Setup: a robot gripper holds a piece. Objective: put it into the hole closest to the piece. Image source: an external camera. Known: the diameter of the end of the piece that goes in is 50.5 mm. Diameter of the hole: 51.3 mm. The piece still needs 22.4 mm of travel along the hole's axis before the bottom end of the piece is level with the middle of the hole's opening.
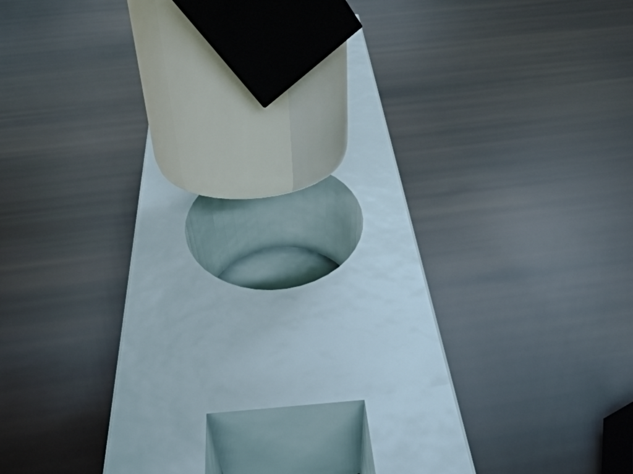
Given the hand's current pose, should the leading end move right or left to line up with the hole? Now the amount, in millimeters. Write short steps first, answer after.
Leading end at (253, 157), hole at (274, 220)
Gap along the axis ≈ 22.4 mm
Pushed straight in, it lands at (259, 216)
Its miss has a component of 13.9 px left
Scale that way ≈ 3.46 px/mm
Offset = 13.9 / 3.46 = 4.0 mm
Answer: right, 4.0 mm
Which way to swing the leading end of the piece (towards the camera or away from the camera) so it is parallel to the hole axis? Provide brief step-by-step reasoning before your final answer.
Leading end at (253, 157)
10 mm back along its center line: (249, 122)
If it were straight, that would be at (249, 127)
The difference has a component of 6.4 px away from the camera
At about 2.38 px/mm, that's 6.4 / 2.38 = 2.7 mm
Its upper end leans asin(2.7 / 10) = 16° that way, so its leading end points towards the camera
Answer: away
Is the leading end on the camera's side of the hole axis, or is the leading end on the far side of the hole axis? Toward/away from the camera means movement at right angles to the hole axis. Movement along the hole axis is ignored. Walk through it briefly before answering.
Leading end at (253, 157), hole at (274, 220)
Gap along the axis ≈ 22.4 mm
Pushed straight in, it lands at (259, 216)
Its miss has a component of 5.4 px away from the camera
Scale that way ≈ 2.44 px/mm
Offset = 5.4 / 2.44 = 2.2 mm
Answer: far side
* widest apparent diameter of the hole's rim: 179 px
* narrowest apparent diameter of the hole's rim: 127 px
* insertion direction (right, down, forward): [0.02, 0.68, 0.73]
